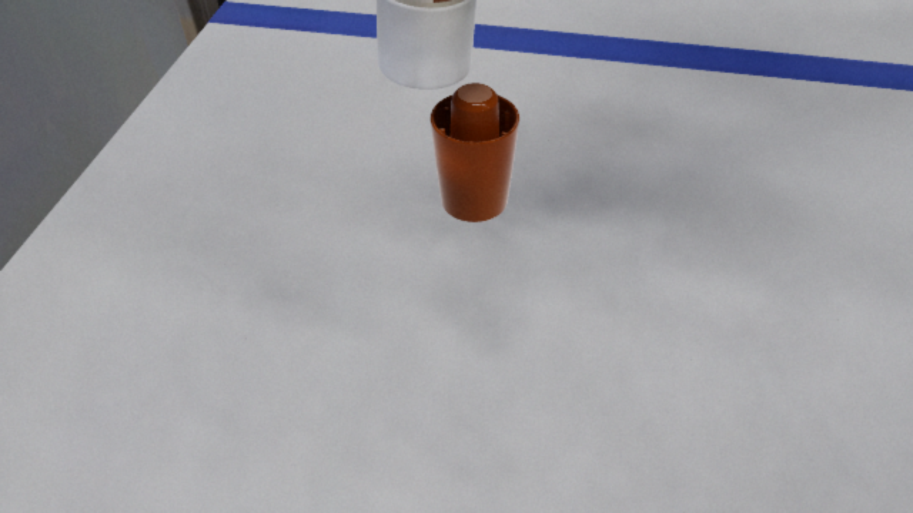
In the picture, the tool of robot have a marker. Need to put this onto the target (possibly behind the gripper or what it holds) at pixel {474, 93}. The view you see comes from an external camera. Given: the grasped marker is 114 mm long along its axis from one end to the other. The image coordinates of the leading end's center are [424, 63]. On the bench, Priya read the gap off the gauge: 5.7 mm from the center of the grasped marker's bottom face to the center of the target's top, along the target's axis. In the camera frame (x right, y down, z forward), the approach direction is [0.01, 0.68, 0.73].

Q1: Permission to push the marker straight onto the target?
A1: Not yet. Tilt the marker's rear end 4.0° left, pivoting on its leading end. Shift the marker 9.6 mm right and 1.9 mm toward the camera. Then guide it straight on.
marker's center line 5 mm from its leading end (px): [425, 40]
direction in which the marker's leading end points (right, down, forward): [-0.06, 0.68, 0.73]
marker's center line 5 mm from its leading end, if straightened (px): [423, 40]
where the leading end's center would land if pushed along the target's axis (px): [425, 88]
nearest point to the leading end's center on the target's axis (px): [475, 67]
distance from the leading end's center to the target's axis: 9.8 mm
